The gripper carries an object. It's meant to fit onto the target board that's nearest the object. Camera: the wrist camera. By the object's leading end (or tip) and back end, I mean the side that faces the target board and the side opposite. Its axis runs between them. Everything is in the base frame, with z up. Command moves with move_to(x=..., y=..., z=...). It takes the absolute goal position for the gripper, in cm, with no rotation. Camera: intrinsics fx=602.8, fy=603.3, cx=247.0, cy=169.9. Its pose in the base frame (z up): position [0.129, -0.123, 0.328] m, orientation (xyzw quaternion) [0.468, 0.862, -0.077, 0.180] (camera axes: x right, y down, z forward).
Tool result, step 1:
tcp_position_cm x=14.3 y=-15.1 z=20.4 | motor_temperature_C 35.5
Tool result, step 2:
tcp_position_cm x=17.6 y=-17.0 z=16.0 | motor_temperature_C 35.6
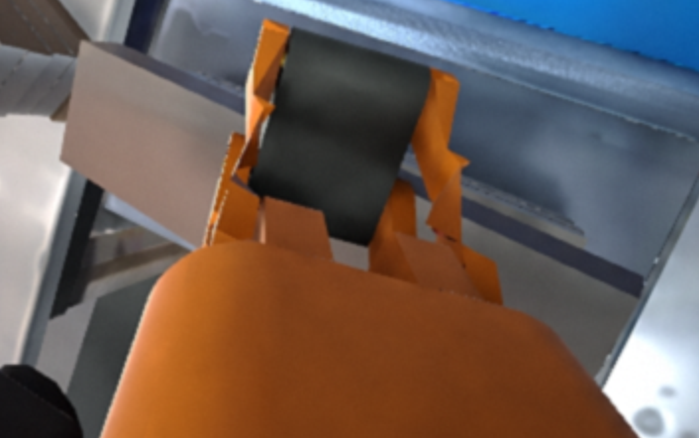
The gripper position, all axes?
x=17.6 y=-17.0 z=16.0
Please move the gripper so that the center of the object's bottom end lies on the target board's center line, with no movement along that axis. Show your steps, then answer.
Now at x=17.6 y=-17.0 z=16.0
Move by x=0.4 y=-0.2 z=0.0
x: 17.6 + 0.4 = 18.0
y: -17.0 - 0.2 = -17.2
z: 16.0 + 0.0 = 16.0
=> move_to(x=18.0, y=-17.2, z=16.0)
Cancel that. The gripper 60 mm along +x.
move_to(x=23.6, y=-17.0, z=16.0)
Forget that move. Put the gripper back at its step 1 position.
move_to(x=14.3, y=-15.1, z=20.4)
